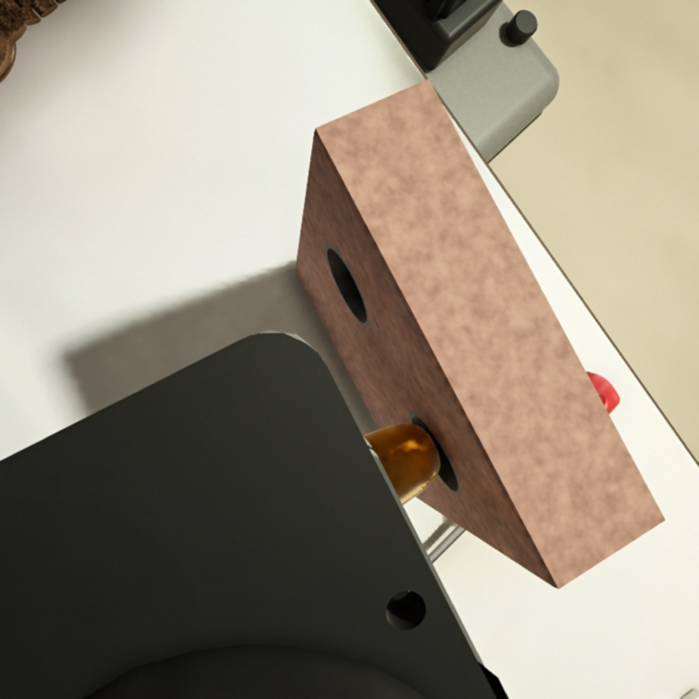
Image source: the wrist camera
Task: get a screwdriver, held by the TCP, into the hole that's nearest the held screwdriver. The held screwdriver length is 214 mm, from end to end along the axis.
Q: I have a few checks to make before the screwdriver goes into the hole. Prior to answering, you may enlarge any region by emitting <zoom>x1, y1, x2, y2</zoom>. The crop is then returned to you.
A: <zoom>350, 350, 540, 540</zoom>
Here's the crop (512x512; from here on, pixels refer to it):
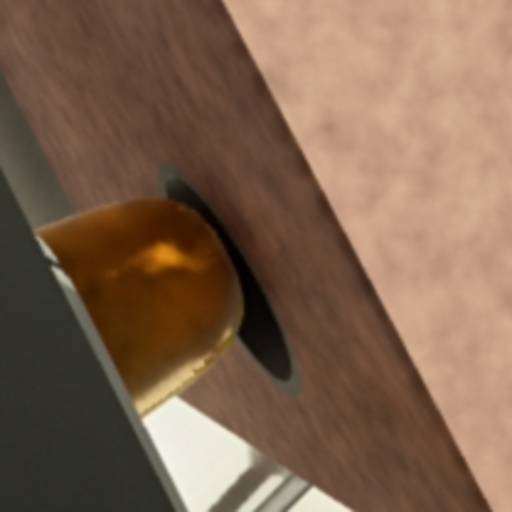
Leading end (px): (220, 252)
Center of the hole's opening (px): (226, 277)
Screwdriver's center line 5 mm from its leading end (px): (180, 274)
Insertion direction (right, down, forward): [0.88, -0.45, 0.17]
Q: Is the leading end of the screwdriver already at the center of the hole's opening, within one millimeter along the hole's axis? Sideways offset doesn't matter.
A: Yes
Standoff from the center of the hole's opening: 1 mm
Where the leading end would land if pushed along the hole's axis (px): (226, 249)
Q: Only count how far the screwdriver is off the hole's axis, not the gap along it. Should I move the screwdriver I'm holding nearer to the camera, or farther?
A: I should move it farther.
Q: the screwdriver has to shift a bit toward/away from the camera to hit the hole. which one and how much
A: away, 8 mm
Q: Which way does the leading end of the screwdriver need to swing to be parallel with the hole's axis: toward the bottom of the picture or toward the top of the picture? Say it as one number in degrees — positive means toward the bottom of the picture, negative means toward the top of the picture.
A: -1
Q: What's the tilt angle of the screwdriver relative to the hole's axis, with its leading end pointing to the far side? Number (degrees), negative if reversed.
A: -1
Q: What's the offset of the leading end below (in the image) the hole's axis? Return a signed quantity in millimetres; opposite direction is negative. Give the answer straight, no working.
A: -3
